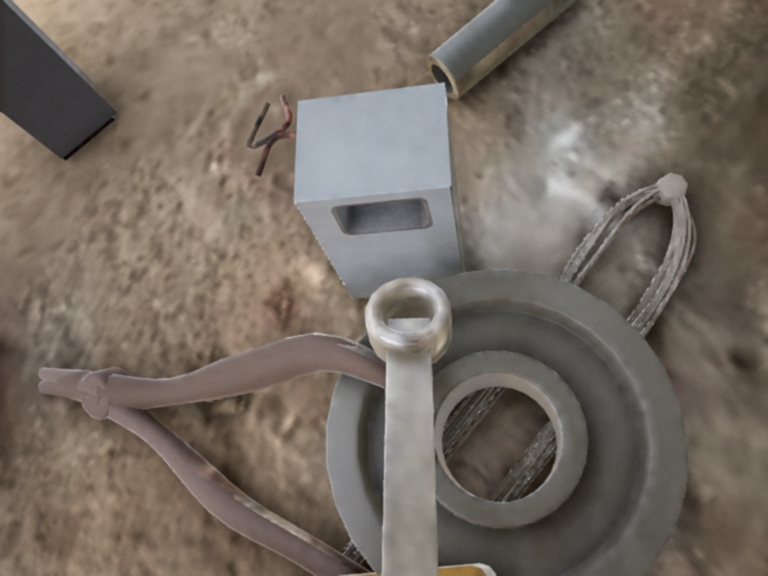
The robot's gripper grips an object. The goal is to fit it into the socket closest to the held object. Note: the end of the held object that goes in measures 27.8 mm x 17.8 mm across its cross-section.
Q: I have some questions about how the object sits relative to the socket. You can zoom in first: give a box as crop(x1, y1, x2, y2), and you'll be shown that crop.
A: crop(160, 130, 600, 570)
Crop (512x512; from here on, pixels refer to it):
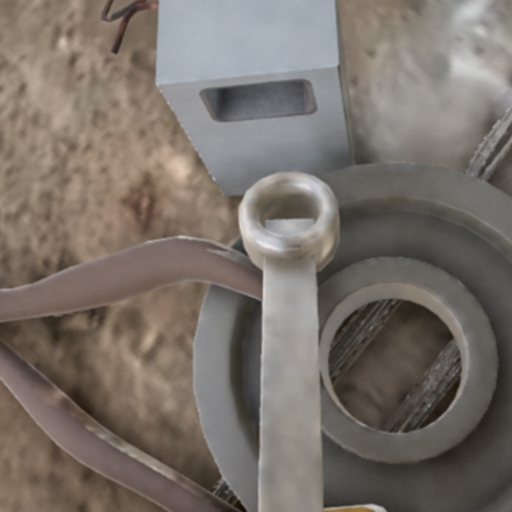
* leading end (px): (288, 186)
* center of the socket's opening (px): (259, 101)
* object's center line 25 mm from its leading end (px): (290, 257)
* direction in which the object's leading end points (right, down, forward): [0.00, -0.78, 0.63]
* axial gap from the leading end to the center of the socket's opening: 24.4 mm
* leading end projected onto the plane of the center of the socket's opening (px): (286, 112)
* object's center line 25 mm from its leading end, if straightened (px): (291, 268)
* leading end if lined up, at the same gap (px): (261, 177)
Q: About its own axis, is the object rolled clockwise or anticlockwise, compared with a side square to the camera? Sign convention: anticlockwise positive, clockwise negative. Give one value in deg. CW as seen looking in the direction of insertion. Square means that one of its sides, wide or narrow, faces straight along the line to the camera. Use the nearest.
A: 2
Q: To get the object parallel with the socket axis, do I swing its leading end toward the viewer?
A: yes
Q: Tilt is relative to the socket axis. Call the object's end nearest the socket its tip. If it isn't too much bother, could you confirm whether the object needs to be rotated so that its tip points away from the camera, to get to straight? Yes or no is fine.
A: No
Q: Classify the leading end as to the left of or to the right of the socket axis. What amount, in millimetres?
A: right, 8.0 mm
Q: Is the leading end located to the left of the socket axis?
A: no
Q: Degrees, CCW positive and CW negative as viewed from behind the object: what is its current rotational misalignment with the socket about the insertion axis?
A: -5°
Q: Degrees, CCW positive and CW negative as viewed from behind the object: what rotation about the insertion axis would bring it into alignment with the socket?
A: 5°
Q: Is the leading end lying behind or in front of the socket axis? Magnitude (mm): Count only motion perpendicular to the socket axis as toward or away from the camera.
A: behind, 7.2 mm
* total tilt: 17°
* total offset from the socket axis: 10.8 mm
